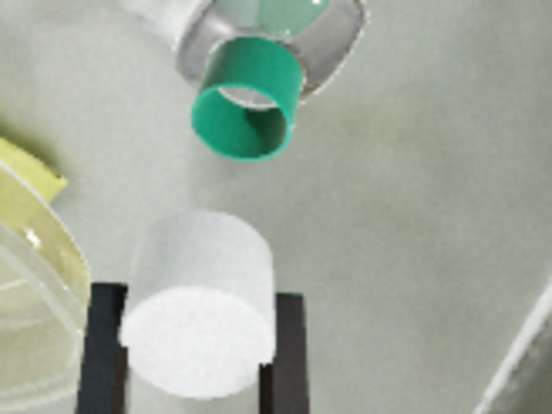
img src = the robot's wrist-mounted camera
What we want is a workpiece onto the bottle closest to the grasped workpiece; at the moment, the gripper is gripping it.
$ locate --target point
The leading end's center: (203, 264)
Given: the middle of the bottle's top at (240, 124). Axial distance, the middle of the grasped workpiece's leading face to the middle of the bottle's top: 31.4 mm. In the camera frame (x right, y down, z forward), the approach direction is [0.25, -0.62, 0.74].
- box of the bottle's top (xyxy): [190, 83, 292, 161]
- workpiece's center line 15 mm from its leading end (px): (197, 332)
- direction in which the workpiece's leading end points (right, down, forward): [0.09, -0.49, 0.87]
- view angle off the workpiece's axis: 42.1°
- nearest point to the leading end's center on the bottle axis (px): (205, 248)

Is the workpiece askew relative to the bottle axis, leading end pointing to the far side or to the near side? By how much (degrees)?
far side, 11.7°

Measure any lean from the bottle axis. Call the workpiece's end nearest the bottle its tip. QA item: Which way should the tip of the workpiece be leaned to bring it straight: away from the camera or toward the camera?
The tip should be leaned 11.7° toward the camera.

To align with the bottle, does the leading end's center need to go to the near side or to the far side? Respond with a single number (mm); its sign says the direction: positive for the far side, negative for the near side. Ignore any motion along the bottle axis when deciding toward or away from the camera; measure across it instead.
-4.4

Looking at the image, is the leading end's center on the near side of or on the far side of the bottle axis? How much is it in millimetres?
far side, 4.4 mm

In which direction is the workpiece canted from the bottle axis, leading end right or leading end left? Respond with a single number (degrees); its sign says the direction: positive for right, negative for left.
-7.4

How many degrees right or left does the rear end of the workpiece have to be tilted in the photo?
7.4° left.
